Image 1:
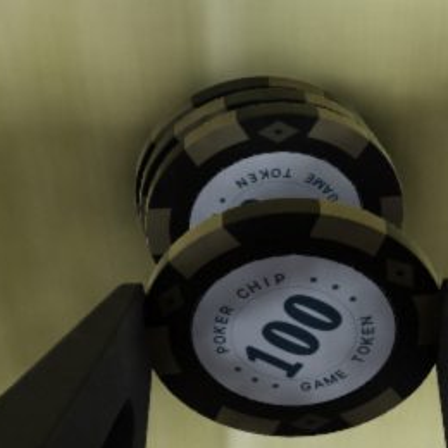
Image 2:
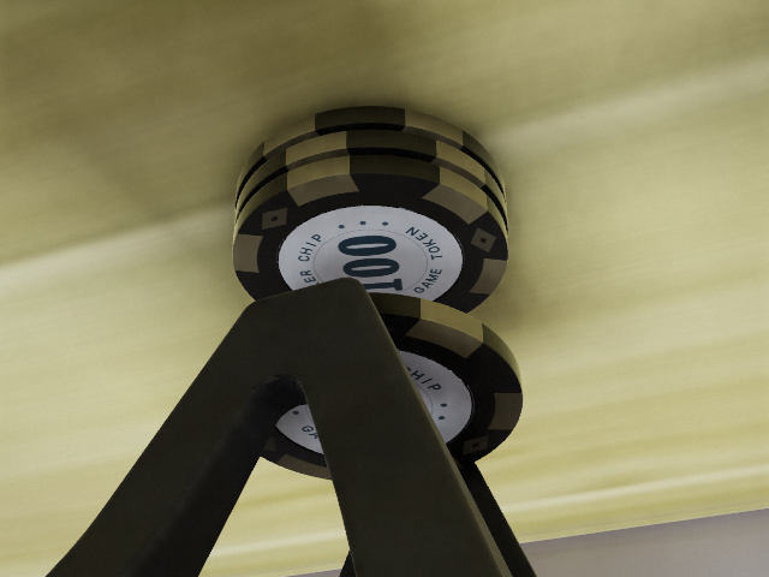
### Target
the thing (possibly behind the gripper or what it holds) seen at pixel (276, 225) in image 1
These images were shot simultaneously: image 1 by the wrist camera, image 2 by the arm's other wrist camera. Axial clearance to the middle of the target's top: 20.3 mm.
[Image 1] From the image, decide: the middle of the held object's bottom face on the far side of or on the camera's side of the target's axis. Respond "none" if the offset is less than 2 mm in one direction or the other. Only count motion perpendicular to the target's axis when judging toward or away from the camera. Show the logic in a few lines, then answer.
Image 1: leading end at (293, 318), target at (276, 225)
Image 2: leading end at (369, 388), target at (370, 265)
Let g be the gap along the axis, d the offset away from image 1's camera, and s the offset to the right in image 1
s ≈ 0.0 mm
In image 1 it looks 12.7 mm out along the axis: 0.62 g + 0.79 d = 12.7
In image 2 it looks -0.2 mm across the axis (right is positive): -0.88 d + 0.48 s = -0.2
Solving: g = 20.2 mm, d = 0.2 mm
=> none

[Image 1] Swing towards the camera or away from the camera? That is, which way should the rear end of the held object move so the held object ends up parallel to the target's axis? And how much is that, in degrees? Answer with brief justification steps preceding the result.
If it were straight, the held object would be seen about 44° from end-on
It's seen about 43° from end-on
Its rear end leans 44 - 43 = 1° towards the camera, so its leading end points away from the camera
=> away, 1°

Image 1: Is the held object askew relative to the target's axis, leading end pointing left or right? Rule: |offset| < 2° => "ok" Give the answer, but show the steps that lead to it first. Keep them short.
Leading end at (293, 318)
10 mm back along its center line: (294, 373)
If it were straight, that would be at (302, 374)
The difference has a component of 8.0 px left
At about 7.99 px/mm, that's 8.0 / 7.99 = 1.0 mm
Its rear end leans asin(1.0 / 10) = 6° that way, so its leading end points right
=> right
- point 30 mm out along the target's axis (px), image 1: (302, 371)
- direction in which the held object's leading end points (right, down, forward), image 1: [-0.01, -0.53, 0.85]
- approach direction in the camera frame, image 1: [-0.11, -0.54, 0.84]
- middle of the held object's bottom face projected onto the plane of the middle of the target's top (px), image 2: (369, 266)
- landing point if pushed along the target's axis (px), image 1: (277, 226)
